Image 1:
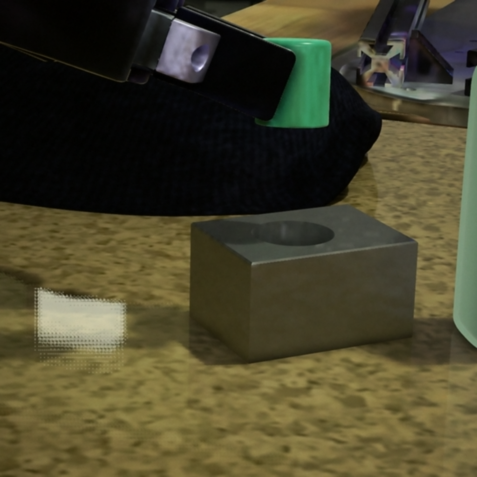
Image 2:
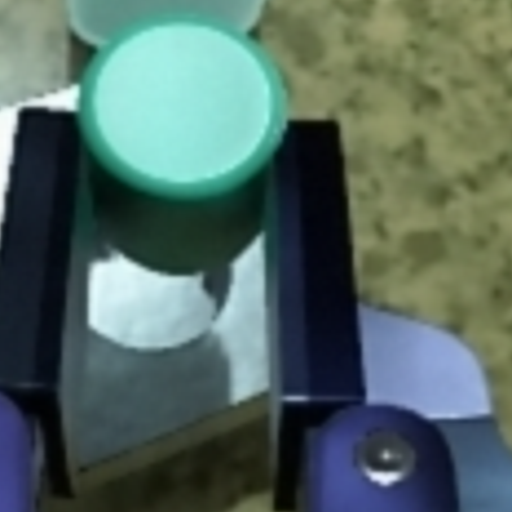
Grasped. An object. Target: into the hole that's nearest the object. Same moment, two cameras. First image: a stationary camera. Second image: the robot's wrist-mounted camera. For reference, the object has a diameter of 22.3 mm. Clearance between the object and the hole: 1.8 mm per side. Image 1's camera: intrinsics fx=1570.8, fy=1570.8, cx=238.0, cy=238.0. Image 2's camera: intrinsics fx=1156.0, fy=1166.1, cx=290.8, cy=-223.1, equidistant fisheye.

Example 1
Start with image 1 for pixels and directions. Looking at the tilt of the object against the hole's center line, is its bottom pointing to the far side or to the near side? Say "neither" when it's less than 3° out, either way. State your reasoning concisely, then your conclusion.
If it were straight, the object would be seen about 76° from end-on
It's seen about 84° from end-on
Its top leans 84 - 76 = 8° to the far side, so its bottom points to the near side
Answer: Near side
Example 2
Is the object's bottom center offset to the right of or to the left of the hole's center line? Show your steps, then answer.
Bottom at (291, 124), hole at (293, 233)
Gap along the axis ≈ 34.6 mm
Pushed straight in, it lands at (287, 233)
Its miss has a component of 5.1 px left
Scale that way ≈ 3.22 px/mm
Offset = 5.1 / 3.22 = 1.6 mm
Answer: Left
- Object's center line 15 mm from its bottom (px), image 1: (293, 74)
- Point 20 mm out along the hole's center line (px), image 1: (295, 170)
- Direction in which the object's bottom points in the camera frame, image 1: [-0.03, 0.99, 0.17]
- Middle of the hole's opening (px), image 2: (147, 266)
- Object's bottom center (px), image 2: (180, 192)
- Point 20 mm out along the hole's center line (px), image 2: (164, 220)
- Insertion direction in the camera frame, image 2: [-0.22, 0.66, 0.71]
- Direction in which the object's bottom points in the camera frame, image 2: [-0.08, 0.68, 0.73]
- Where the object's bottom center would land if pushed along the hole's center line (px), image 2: (147, 276)
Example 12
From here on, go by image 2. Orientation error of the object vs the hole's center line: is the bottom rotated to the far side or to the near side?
Far side
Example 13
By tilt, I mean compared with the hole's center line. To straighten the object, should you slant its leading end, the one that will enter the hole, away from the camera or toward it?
toward
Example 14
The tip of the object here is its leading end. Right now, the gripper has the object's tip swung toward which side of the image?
Right
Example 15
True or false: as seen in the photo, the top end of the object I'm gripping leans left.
True
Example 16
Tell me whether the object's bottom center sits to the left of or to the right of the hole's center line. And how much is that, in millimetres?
Right, 0.6 mm
